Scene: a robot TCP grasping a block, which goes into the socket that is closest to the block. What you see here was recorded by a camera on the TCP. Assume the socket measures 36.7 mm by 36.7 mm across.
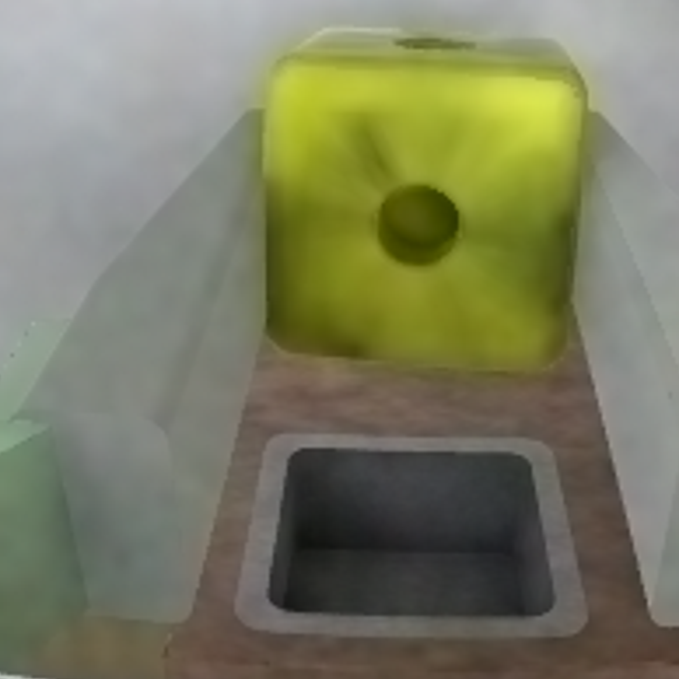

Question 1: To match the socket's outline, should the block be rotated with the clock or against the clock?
against
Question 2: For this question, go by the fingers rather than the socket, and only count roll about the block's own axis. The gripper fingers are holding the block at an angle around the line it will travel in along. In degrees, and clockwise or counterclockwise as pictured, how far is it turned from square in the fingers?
4.1 degrees, clockwise
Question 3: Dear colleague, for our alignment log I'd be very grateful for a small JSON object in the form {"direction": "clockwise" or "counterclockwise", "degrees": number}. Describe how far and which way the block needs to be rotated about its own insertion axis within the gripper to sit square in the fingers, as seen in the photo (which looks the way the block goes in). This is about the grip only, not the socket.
{"direction": "counterclockwise", "degrees": 4.1}
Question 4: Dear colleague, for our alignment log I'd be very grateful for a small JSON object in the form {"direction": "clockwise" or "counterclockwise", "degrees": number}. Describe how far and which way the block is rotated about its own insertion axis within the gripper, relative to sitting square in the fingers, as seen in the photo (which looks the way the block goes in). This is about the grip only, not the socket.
{"direction": "clockwise", "degrees": 4.1}
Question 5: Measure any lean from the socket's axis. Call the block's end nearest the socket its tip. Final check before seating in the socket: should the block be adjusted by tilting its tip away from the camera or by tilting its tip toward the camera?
It should be adjusted by tilting its tip 6.4° away from the camera.
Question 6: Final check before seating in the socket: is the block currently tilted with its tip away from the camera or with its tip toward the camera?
It is tilted with its tip 6.4° toward the camera.
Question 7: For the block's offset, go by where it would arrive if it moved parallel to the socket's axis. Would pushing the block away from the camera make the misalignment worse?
Yes
